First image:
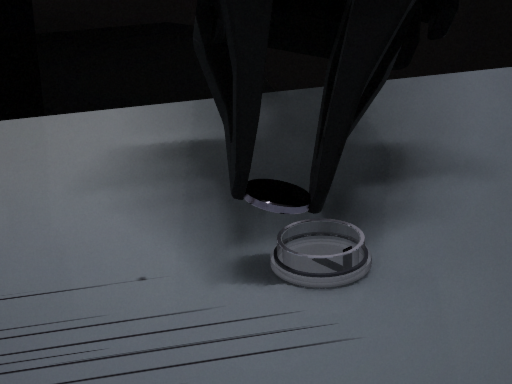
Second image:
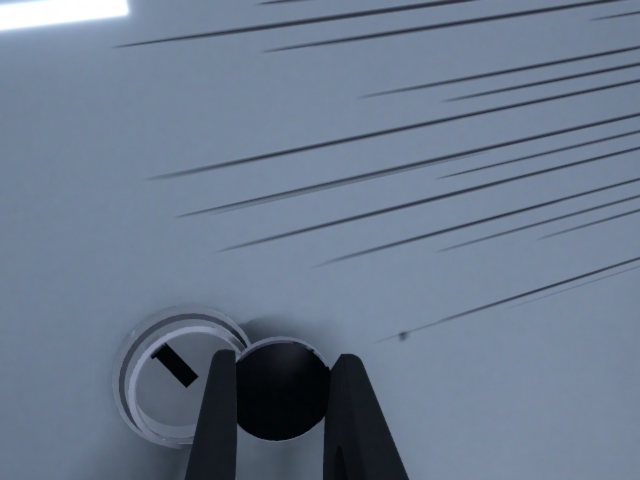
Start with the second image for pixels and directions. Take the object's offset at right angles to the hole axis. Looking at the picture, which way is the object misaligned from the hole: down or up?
Up
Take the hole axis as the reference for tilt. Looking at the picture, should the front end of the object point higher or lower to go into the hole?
lower
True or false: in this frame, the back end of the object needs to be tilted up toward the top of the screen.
True
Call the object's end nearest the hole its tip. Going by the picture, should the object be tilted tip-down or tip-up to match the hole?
tip-down
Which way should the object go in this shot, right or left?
It should go left.
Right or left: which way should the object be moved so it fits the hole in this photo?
left
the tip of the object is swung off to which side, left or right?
right
